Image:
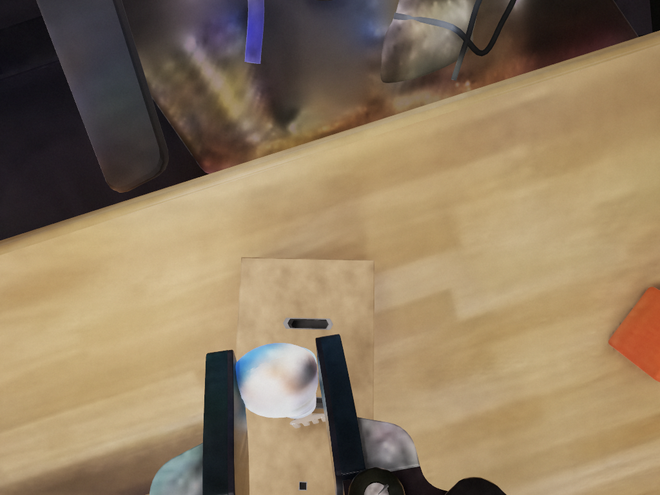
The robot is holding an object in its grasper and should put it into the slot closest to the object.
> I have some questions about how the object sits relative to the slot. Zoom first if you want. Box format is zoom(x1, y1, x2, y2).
zoom(280, 370, 400, 490)
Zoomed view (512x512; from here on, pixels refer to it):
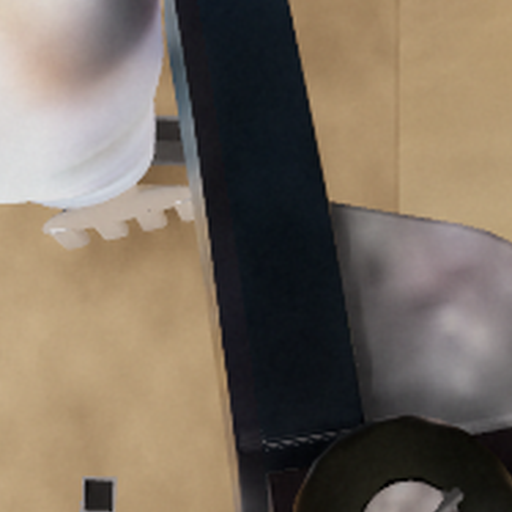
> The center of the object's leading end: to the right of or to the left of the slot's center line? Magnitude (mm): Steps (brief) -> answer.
Leading end at [135, 227], slot at [109, 138]
Gap along the axis ≈ 2.9 mm
Pushed straight in, it lands at [136, 223]
Its miss has a component of 27.6 px to the right
Scale that way ≈ 8.11 px/mm
Offset = 27.6 / 8.11 = 3.4 mm
So: 3.4 mm right
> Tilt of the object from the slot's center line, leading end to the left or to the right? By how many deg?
1° right
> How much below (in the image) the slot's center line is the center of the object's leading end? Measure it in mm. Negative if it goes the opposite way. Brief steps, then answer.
Leading end at [135, 227], slot at [109, 138]
Gap along the axis ≈ 2.9 mm
Pushed straight in, it lands at [136, 223]
Its miss has a component of 84.6 px toward the bottom of the picture
Scale that way ≈ 8.53 px/mm
Offset = 84.6 / 8.53 = 9.9 mm
So: 9.9
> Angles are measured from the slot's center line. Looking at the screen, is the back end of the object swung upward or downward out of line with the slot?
upward
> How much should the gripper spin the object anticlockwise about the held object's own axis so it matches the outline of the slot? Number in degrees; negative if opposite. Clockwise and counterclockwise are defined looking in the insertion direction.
-14
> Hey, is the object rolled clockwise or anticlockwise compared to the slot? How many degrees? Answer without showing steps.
14° anticlockwise
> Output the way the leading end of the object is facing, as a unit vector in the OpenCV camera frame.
[0.04, 0.43, 0.90]
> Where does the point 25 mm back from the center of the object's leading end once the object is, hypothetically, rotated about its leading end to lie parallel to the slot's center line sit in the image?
[121, 263]
